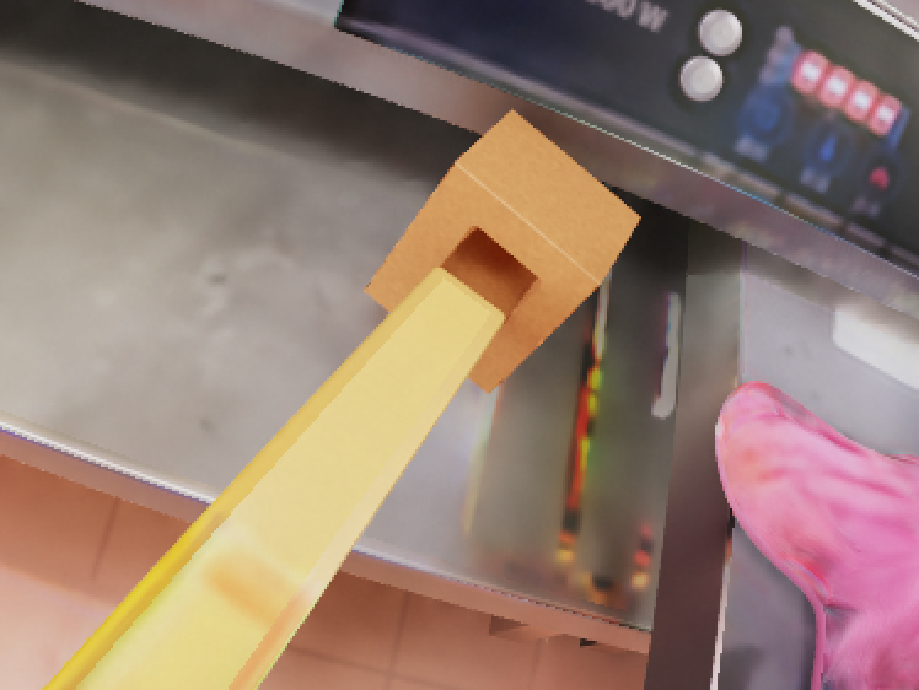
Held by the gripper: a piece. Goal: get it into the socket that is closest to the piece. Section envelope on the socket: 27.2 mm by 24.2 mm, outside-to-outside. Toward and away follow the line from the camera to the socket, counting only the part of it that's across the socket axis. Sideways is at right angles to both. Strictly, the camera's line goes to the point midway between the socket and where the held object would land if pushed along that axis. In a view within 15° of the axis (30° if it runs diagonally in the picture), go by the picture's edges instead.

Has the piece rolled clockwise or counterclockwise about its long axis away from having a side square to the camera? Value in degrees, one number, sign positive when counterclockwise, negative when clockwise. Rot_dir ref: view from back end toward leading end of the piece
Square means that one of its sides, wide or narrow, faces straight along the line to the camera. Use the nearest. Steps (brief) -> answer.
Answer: Across its leading end, its midline runs from (421, 289) to (489, 338)
Square to the camera, that would run from (422, 287) to (488, 340)
So it's rolled about 3° counterclockwise
So: +3
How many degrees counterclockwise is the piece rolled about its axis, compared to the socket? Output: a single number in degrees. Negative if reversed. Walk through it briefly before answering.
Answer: Across its leading end, its midline runs from (421, 289) to (489, 338)
Matched to the socket, that would run from (422, 287) to (487, 340)
So it's rolled about 5° counterclockwise
So: +5
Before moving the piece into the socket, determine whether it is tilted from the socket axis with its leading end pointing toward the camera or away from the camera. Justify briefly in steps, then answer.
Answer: Leading end at (455, 314)
50 mm back along its center line: (377, 412)
If it were straight, that would be at (369, 419)
The difference has a component of 9.8 px toward the camera
At about 2.51 px/mm, that's 9.8 / 2.51 = 3.9 mm
Its back end leans asin(3.9 / 50) = 4° that way, so its leading end points away from the camera
So: away
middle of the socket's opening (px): (488, 276)
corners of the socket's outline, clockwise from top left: (473, 223), (544, 282), (502, 326), (435, 271)
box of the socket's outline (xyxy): [435, 223, 544, 326]
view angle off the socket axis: 40°
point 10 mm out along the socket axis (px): (475, 293)
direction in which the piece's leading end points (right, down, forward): [0.40, -0.52, 0.75]
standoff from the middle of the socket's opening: 20.8 mm
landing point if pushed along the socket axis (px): (484, 278)
